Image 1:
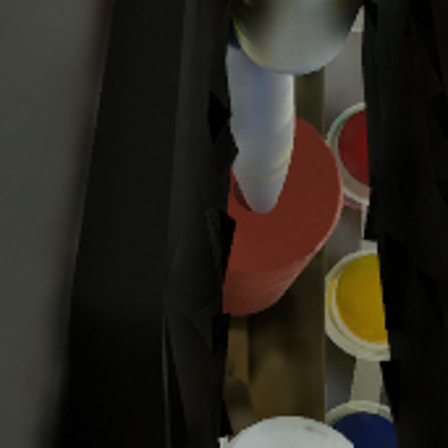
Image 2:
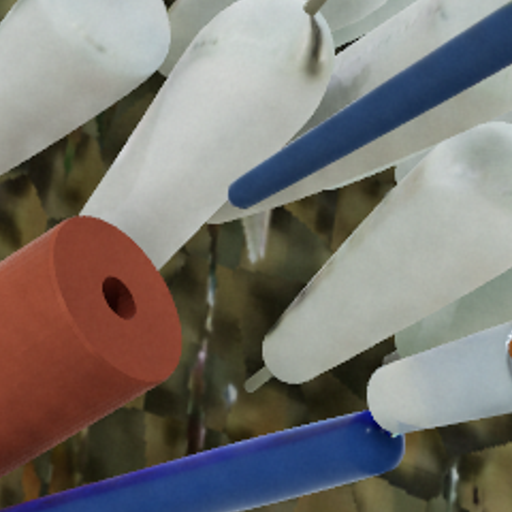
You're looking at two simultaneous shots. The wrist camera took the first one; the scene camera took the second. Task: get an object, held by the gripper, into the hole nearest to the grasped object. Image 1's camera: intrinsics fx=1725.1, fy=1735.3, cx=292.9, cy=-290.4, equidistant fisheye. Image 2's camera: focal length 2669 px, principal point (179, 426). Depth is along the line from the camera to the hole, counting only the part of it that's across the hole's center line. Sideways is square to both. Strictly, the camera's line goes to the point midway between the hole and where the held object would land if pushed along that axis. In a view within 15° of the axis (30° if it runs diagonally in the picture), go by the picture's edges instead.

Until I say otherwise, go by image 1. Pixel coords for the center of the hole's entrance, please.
(254, 189)
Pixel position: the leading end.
(261, 199)
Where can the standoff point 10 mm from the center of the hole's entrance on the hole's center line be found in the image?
(249, 187)
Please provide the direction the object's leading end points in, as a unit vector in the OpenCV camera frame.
[-0.02, 0.37, 0.93]
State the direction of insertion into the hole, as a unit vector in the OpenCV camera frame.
[0.04, 0.29, 0.96]
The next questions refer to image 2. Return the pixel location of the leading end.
(231, 200)
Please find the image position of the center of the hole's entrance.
(119, 297)
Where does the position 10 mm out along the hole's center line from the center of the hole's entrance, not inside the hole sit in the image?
(185, 256)
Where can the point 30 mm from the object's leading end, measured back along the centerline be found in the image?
(443, 70)
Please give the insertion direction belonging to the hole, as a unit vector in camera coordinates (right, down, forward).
[-0.73, 0.42, 0.53]
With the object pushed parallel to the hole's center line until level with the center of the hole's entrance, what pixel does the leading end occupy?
(106, 279)
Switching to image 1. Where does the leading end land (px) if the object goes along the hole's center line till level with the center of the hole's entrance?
(270, 201)
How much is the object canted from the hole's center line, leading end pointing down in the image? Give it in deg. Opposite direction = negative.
4
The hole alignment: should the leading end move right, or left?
Left
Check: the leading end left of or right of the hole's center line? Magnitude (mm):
Right, 2.0 mm
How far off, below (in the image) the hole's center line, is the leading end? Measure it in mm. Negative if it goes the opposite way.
1.6
